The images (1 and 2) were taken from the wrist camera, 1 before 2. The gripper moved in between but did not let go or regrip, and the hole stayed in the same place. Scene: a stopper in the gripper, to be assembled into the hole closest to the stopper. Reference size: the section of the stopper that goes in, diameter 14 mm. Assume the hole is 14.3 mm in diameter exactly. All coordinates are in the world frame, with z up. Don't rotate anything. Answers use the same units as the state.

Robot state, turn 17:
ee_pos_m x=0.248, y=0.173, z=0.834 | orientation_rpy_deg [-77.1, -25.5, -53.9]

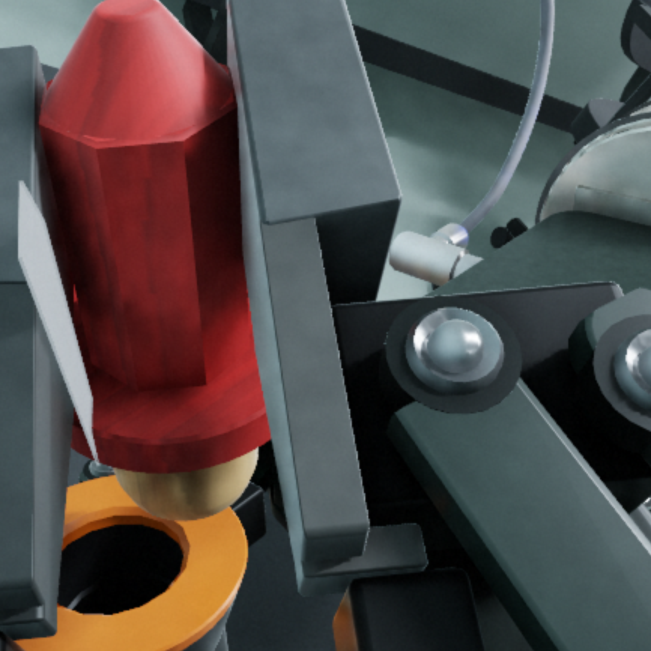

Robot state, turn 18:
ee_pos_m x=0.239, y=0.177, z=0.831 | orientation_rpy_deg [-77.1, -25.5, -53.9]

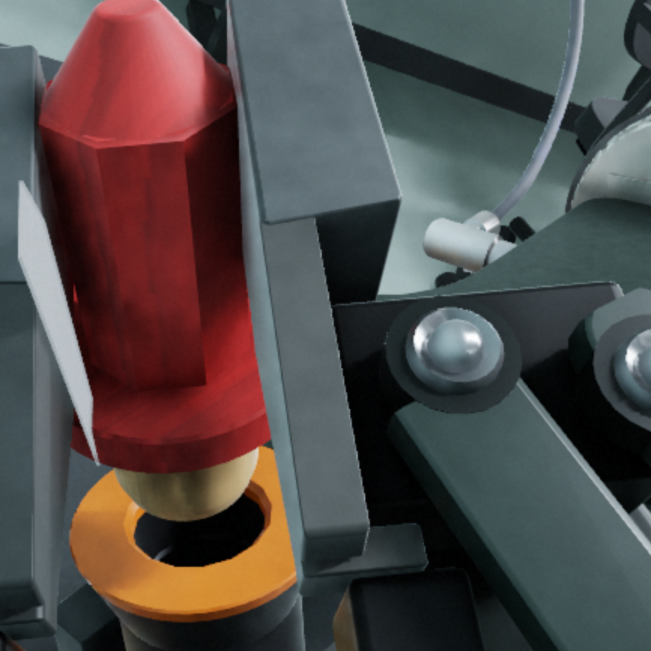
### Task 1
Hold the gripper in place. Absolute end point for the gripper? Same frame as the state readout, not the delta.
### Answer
x=0.239, y=0.177, z=0.831
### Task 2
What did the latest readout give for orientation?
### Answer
[-77.1, -25.5, -53.9]
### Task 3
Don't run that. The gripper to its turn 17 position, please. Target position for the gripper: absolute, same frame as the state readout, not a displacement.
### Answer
x=0.248, y=0.173, z=0.834
